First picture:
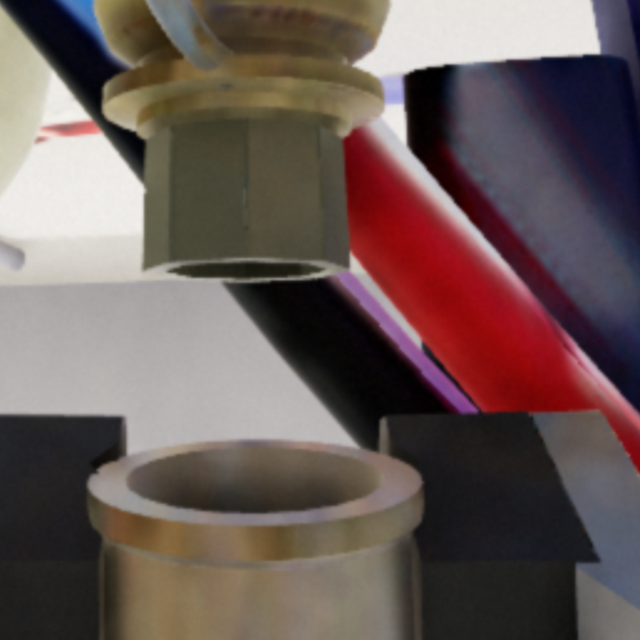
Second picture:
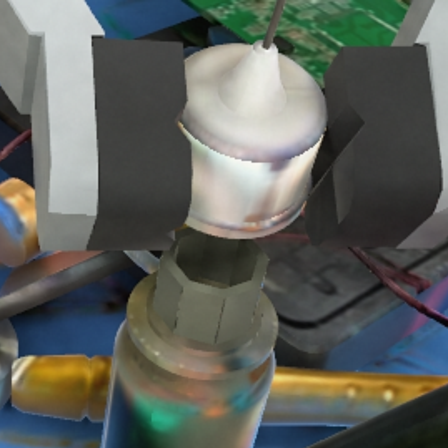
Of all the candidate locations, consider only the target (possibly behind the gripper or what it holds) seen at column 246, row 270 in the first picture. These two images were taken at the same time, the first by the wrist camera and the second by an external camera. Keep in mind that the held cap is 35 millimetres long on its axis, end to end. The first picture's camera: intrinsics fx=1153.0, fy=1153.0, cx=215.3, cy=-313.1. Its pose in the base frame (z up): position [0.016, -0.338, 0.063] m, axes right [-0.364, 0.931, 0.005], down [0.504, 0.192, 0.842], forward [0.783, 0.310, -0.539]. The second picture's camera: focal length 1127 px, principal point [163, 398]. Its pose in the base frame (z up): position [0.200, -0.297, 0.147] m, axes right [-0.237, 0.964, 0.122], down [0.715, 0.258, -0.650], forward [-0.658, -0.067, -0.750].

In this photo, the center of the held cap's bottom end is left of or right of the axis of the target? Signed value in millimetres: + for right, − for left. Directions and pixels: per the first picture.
0.3

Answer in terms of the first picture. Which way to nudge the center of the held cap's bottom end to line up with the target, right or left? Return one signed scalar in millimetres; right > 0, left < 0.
-0.3

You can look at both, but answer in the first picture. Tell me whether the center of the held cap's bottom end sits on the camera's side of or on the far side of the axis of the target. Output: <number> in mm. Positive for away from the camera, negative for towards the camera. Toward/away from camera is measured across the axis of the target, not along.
-2.7

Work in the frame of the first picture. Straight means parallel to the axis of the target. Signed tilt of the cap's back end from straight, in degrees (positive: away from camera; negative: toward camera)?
+10.4°

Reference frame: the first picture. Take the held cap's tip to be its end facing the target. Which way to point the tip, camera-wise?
Away from the camera.
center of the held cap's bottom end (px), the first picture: [254, 476]
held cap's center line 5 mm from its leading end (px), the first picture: [256, 579]
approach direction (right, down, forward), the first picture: [-0.01, -0.84, 0.54]
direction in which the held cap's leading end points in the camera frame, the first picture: [-0.01, -0.93, 0.38]
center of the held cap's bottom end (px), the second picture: [228, 173]
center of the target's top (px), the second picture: [215, 258]
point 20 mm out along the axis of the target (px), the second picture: [243, 124]
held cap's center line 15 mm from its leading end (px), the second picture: [256, 78]
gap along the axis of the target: 11.2 mm
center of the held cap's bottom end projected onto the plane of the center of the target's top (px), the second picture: [213, 244]
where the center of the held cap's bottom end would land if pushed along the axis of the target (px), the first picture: [250, 266]

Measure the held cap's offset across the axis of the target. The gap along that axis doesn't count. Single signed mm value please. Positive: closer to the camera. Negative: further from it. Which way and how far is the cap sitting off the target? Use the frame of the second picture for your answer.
-2.6

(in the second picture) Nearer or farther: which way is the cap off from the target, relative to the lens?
Farther
